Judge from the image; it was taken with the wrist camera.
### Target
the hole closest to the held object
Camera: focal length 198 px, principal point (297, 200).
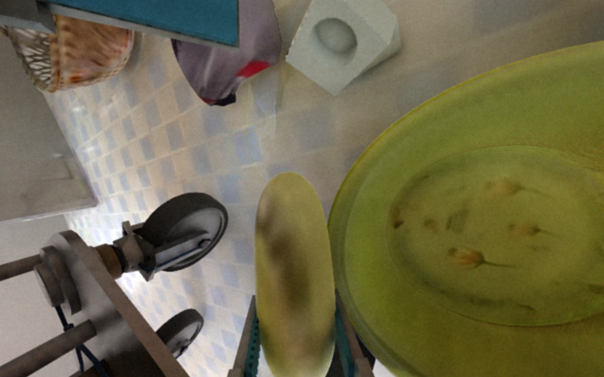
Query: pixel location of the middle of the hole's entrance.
(332, 45)

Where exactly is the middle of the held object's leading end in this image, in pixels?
(287, 172)

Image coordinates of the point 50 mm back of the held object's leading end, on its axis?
(291, 237)

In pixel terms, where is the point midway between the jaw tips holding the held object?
(295, 302)

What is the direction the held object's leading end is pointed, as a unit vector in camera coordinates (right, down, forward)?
[-0.08, -0.98, 0.20]

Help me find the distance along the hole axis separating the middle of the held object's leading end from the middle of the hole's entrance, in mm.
133.2 mm

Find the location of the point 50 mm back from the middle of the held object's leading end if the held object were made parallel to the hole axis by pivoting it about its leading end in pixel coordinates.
(265, 234)

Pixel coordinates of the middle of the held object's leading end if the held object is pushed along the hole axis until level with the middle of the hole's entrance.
(331, 46)

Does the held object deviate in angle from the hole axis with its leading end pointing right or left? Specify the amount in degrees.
left, 22°

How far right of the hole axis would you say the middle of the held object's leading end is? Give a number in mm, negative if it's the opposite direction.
-0.2

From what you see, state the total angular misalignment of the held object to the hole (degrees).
22°
